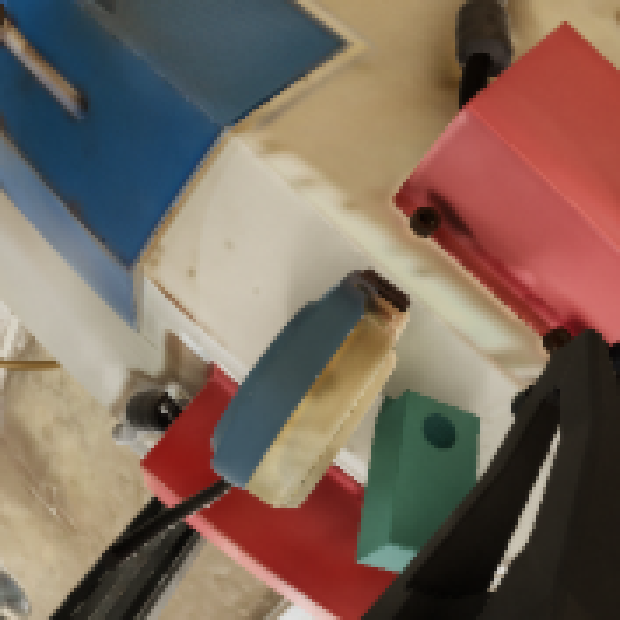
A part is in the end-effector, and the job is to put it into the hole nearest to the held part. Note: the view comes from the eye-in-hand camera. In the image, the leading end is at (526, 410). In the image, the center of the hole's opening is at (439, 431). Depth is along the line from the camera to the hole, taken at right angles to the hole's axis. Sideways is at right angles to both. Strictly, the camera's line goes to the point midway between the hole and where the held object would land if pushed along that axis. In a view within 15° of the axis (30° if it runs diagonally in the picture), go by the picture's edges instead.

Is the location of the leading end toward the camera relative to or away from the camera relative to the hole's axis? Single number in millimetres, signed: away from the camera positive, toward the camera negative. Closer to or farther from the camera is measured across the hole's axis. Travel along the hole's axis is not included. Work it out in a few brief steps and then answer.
Leading end at (526, 410), hole at (439, 431)
Gap along the axis ≈ 24.3 mm
Pushed straight in, it lands at (475, 446)
Its miss has a component of 19.9 px away from the camera
Scale that way ≈ 2.82 px/mm
Offset = 19.9 / 2.82 = 7.1 mm
Answer: +7.1
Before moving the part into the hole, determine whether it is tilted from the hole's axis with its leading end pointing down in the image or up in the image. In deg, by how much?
Up, 3°
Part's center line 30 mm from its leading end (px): (605, 364)
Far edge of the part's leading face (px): (538, 401)
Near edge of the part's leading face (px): (514, 420)
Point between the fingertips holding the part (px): (598, 354)
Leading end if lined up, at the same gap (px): (488, 393)
